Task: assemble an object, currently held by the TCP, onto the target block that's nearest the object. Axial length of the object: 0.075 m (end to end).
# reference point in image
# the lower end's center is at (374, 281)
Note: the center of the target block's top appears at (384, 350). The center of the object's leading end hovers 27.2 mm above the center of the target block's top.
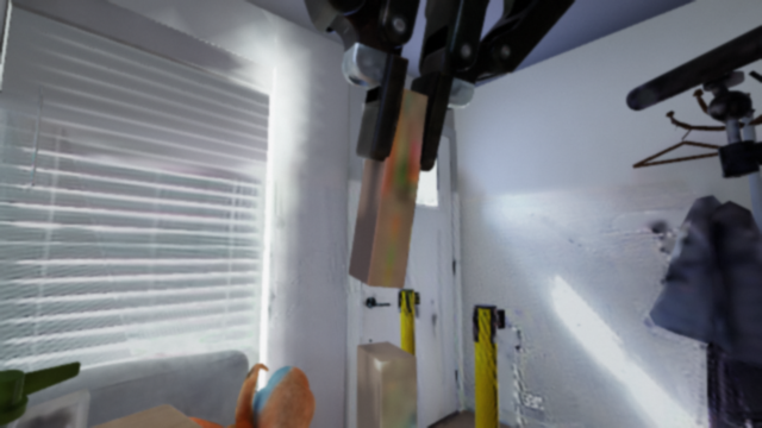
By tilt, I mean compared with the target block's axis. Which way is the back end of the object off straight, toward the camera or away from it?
Toward the camera, by 4°.
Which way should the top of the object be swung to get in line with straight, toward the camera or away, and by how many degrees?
Away from the camera, 4°
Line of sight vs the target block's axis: 75°
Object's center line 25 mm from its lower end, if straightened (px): (374, 219)
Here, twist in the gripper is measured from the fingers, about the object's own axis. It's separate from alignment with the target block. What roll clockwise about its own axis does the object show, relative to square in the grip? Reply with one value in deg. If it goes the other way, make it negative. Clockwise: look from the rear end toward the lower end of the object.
1
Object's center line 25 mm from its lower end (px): (383, 220)
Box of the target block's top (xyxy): [356, 340, 417, 361]
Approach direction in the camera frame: [0.00, 0.99, -0.12]
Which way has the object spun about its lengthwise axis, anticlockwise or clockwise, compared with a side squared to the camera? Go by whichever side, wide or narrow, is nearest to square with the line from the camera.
Anticlockwise
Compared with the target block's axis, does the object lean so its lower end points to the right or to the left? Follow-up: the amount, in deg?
9° left
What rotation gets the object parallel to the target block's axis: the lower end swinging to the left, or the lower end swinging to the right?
Right
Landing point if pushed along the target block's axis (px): (374, 351)
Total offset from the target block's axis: 4 mm
